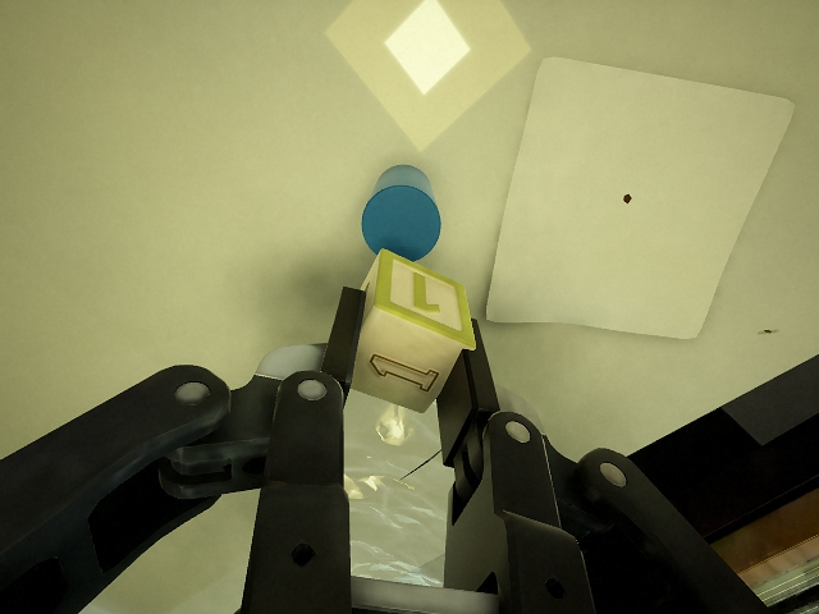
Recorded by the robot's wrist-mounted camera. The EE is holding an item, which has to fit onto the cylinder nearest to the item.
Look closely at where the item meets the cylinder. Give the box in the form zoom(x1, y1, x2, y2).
zoom(260, 120, 540, 400)
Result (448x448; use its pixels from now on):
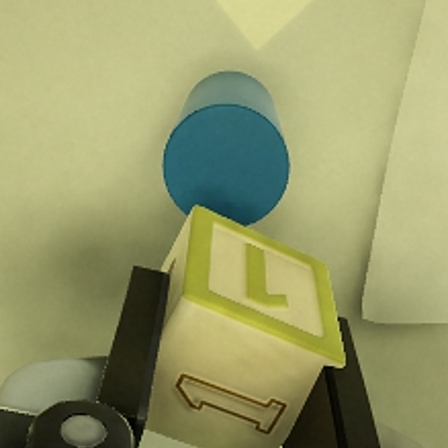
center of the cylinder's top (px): [226, 169]
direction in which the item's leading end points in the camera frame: [0.01, -0.59, 0.80]
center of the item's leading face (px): [229, 290]

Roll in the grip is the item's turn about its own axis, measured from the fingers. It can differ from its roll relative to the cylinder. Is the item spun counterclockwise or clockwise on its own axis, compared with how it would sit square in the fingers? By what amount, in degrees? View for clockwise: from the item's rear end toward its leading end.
10° clockwise

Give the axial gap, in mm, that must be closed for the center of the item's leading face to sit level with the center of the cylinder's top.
Hard to tell when looking along the axis: probably 19 to 35 mm. A side view would help.
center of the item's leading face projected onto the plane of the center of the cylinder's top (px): [231, 247]
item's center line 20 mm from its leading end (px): [226, 355]
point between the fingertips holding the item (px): [228, 333]

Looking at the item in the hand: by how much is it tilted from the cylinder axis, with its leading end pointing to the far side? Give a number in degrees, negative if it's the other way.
-11

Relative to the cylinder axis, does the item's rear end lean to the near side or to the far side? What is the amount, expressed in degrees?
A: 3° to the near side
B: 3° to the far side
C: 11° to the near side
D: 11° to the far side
D

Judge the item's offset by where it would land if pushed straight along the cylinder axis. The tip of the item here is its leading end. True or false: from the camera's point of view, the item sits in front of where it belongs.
False
